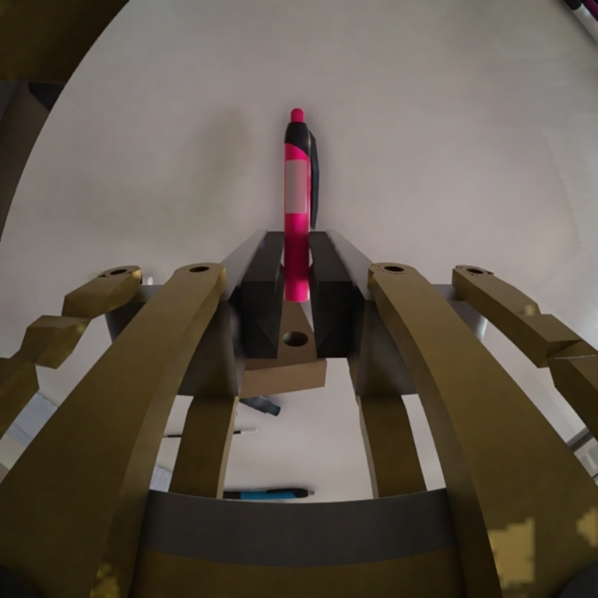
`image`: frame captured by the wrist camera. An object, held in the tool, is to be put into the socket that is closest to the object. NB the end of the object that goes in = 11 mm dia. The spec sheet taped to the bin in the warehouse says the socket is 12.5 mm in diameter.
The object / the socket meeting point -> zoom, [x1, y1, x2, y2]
[200, 190, 420, 410]
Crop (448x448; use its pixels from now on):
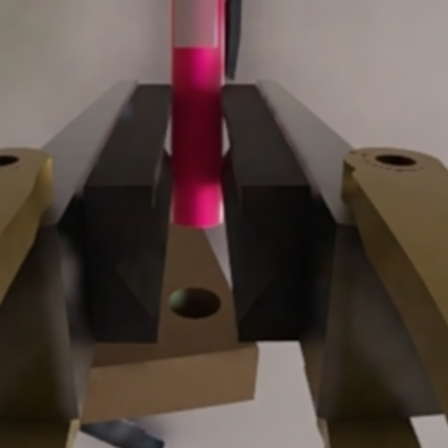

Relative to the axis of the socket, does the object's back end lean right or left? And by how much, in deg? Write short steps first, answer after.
Leading end at (196, 220)
30 mm back along its center line: (197, 80)
If it were straight, that would be at (199, 87)
The difference has a component of 2.7 px left
At about 4.97 px/mm, that's 2.7 / 4.97 = 0.5 mm
Its back end leans asin(0.5 / 30) = 1° that way, so its leading end points right
=> 1° left

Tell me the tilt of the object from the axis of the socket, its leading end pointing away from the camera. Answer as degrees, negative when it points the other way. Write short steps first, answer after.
If it were straight, the object would be seen about 61° from end-on
It's seen about 76° from end-on
Its back end leans 76 - 61 = 15° away from the camera, so its leading end points toward the camera
=> -15

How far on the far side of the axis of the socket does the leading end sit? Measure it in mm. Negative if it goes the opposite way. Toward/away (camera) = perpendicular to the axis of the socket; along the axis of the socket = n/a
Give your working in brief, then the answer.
Leading end at (196, 220), socket at (194, 302)
Gap along the axis ≈ 22.3 mm
Pushed straight in, it lands at (195, 303)
Its miss has a component of 0.8 px toward the camera
Scale that way ≈ 2.53 px/mm
Offset = 0.8 / 2.53 = 0.3 mm
=> -0.3
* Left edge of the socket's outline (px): (167, 302)
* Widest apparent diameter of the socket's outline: 53 px
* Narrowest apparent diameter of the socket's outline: 32 px
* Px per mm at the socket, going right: 4.3
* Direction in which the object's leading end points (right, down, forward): [0.00, 0.97, 0.25]
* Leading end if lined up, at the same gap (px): (196, 220)
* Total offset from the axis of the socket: 0.3 mm
